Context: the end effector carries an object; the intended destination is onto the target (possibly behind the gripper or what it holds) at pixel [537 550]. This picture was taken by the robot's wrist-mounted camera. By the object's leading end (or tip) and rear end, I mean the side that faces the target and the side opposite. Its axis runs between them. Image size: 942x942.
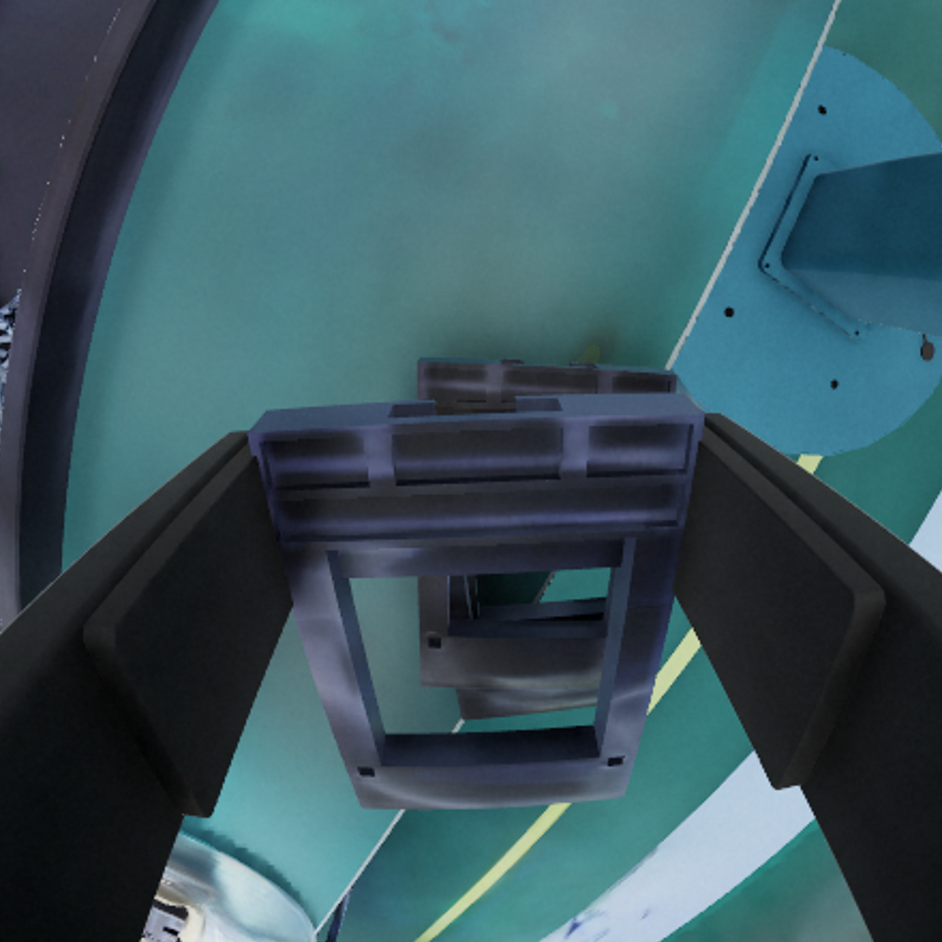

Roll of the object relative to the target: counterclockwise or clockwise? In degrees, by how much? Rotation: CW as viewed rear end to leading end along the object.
Counterclockwise, 4°
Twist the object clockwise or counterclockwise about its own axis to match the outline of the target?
Clockwise
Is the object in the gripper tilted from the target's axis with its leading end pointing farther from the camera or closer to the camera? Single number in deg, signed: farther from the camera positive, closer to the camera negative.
-7
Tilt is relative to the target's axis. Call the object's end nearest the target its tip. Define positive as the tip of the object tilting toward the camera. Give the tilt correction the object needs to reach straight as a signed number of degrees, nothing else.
-7
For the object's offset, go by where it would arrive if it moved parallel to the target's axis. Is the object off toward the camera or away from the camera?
toward the camera
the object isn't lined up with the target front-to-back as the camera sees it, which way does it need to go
back, away from the camera
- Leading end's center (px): [485, 641]
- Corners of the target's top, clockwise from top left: [415, 360], [679, 373], [625, 687], [419, 687]
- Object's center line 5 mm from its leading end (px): [486, 664]
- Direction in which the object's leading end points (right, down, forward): [-0.03, -0.47, 0.88]
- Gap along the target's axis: 37.5 mm
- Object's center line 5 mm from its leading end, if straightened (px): [485, 661]
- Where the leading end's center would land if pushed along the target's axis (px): [482, 536]
